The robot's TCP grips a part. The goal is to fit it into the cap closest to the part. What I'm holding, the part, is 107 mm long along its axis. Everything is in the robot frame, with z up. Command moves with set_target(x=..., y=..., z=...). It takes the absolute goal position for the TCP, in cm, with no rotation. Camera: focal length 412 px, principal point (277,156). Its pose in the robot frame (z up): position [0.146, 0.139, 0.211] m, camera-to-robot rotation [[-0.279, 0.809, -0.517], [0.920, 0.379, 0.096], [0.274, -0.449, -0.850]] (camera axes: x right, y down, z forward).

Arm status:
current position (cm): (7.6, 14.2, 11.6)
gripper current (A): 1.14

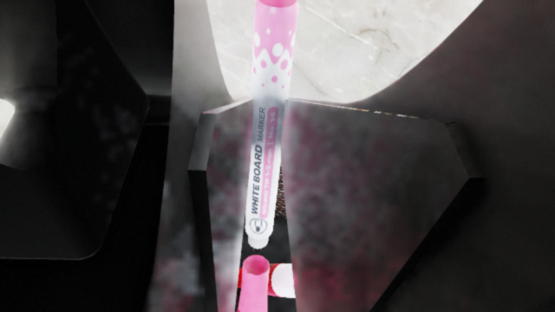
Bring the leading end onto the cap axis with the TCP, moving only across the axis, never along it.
set_target(x=7.6, y=14.2, z=11.6)
